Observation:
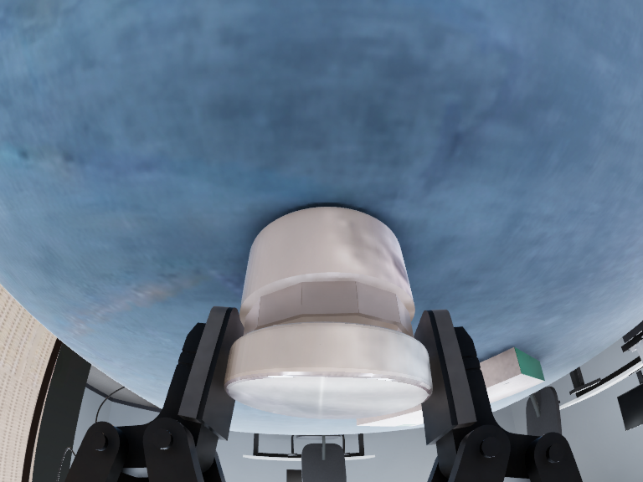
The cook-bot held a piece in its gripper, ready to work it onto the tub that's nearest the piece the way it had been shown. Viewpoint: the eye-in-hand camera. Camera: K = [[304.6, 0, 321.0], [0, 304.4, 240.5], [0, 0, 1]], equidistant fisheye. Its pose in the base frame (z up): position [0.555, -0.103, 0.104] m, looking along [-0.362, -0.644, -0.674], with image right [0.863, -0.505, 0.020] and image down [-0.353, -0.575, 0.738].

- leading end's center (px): [328, 364]
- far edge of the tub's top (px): [329, 376]
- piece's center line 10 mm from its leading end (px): [327, 395]
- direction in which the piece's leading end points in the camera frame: [0.03, -0.74, 0.68]
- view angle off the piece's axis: 71 degrees
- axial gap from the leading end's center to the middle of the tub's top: 4.1 mm
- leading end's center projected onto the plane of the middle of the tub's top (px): [328, 351]
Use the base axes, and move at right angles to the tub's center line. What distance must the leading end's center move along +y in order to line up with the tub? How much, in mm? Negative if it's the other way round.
-0.7
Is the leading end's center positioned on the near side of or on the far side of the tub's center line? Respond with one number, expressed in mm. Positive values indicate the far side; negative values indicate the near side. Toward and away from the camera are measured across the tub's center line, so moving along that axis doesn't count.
-0.8
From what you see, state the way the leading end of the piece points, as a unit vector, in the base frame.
[0.05, -0.03, -1.00]
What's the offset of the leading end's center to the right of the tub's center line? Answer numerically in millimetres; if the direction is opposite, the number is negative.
-0.1
